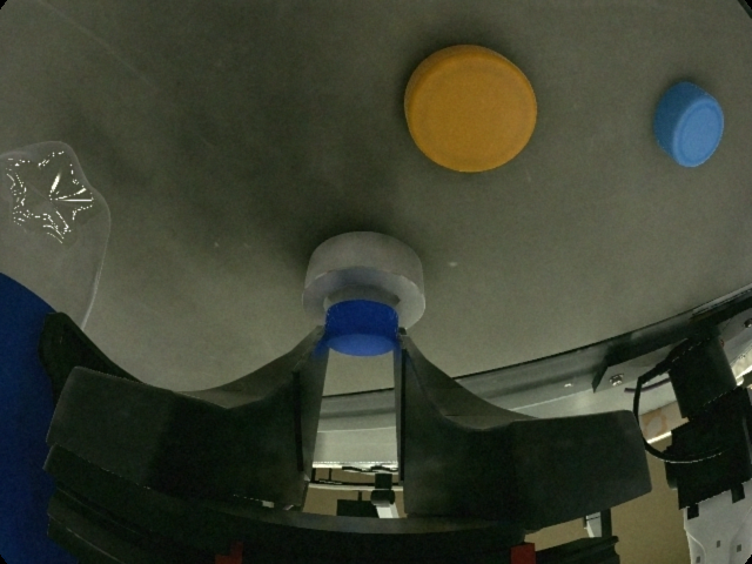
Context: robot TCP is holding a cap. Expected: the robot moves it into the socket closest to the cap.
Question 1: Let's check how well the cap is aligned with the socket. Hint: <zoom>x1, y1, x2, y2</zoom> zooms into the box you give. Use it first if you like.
<zoom>300, 260, 450, 410</zoom>
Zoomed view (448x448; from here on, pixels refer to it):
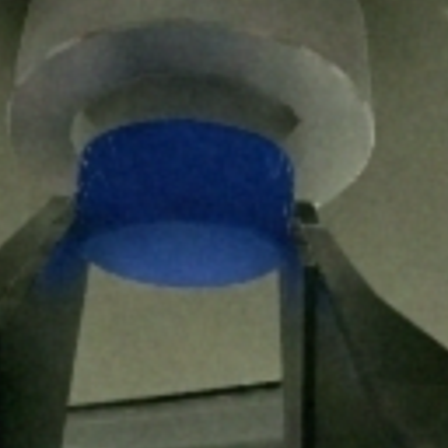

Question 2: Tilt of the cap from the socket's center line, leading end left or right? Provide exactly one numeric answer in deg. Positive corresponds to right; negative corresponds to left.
-0.4

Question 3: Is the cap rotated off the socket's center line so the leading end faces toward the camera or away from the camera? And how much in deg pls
Toward, 8.0 deg

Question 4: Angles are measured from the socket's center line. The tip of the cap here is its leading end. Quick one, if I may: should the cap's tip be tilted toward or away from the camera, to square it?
Away

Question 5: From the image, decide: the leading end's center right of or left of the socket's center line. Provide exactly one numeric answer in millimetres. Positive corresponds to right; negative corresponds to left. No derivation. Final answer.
-0.2
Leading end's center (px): (186, 170)
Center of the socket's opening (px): (189, 145)
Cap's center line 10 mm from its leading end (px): (183, 234)
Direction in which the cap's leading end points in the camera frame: [0.03, -0.86, 0.52]
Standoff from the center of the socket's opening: 4.6 mm
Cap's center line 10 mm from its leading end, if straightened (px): (182, 230)
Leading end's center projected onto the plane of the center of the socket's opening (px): (188, 143)
